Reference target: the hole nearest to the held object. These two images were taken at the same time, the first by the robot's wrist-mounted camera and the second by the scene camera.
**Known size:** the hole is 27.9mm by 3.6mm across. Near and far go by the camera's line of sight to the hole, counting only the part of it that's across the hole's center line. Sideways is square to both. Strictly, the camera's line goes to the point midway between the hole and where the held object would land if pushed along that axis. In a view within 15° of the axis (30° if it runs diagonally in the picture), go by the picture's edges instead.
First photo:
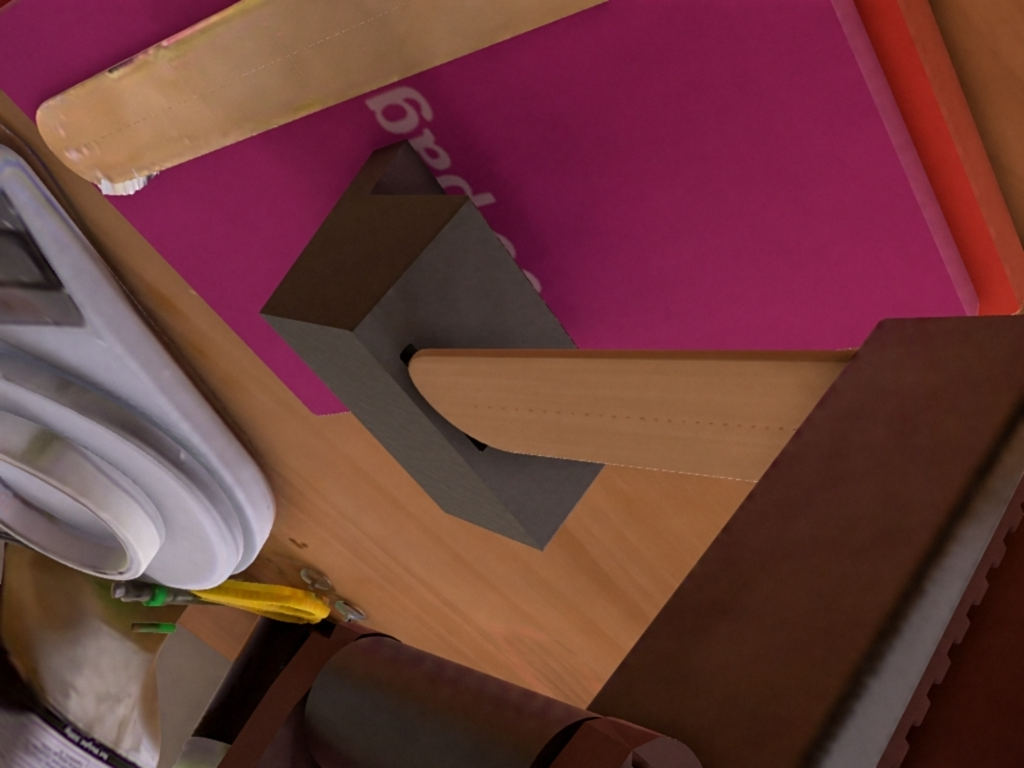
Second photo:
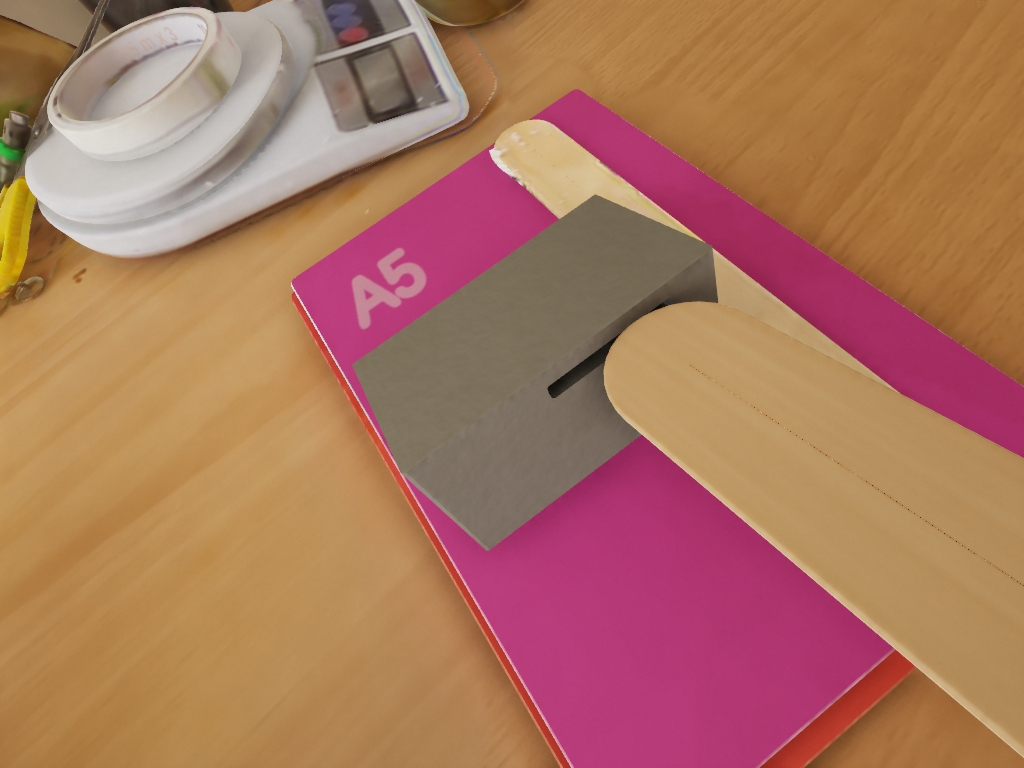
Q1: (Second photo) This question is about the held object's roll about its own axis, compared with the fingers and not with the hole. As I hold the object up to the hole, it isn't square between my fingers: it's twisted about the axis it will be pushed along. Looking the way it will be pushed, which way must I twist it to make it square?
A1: Clockwise

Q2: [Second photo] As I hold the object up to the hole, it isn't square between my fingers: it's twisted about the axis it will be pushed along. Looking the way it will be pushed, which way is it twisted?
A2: Counterclockwise

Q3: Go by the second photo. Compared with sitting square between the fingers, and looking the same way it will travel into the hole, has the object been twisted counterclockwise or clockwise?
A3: counterclockwise

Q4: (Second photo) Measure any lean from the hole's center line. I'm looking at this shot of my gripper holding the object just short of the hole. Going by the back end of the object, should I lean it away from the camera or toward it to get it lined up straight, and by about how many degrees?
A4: Toward the camera, 6°

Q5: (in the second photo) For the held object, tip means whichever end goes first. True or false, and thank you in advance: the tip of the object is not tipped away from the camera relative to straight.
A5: True

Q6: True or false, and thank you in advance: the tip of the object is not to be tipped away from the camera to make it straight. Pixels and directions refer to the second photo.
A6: False

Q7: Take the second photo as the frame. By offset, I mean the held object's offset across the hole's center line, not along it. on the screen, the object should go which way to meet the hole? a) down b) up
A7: a

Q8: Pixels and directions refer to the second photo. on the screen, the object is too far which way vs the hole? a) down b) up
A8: b

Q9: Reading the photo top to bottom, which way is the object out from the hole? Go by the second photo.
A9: Toward the top
